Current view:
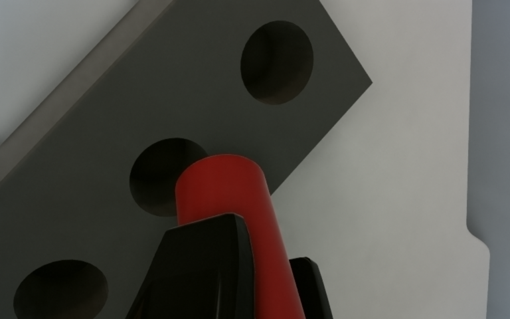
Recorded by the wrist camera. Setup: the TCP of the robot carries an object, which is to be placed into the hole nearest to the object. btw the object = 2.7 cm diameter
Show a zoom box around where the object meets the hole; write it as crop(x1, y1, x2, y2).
crop(30, 79, 270, 319)
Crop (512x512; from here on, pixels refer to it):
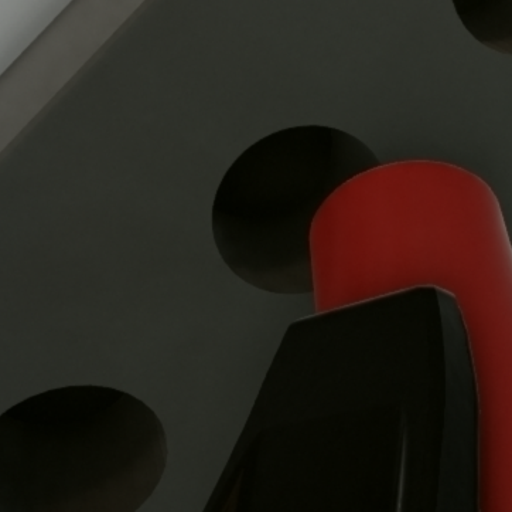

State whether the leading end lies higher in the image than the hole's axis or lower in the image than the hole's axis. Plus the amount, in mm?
3.7 mm higher

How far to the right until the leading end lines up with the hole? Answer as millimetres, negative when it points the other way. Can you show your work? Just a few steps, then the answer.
Leading end at (405, 223), hole at (304, 212)
Gap along the axis ≈ 18.1 mm
Pushed straight in, it lands at (363, 179)
Its miss has a component of 61.6 px to the right
Scale that way ≈ 6.24 px/mm
Offset = 61.6 / 6.24 = 9.9 mm
Final answer: -9.9

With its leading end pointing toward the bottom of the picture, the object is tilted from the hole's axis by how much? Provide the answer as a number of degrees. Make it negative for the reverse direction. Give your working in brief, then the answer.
Leading end at (405, 223)
10 mm back along its center line: (416, 279)
If it were straight, that would be at (432, 252)
The difference has a component of 27.6 px toward the bottom of the picture
At about 6.69 px/mm, that's 27.6 / 6.69 = 4.1 mm
Its tail end leans asin(4.1 / 10) = 24° that way, so its leading end points toward the top of the picture
Final answer: -24

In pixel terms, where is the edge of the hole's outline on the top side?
(297, 126)

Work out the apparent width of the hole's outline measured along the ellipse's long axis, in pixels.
184

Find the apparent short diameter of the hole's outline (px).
161

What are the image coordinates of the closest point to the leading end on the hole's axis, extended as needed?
(339, 261)
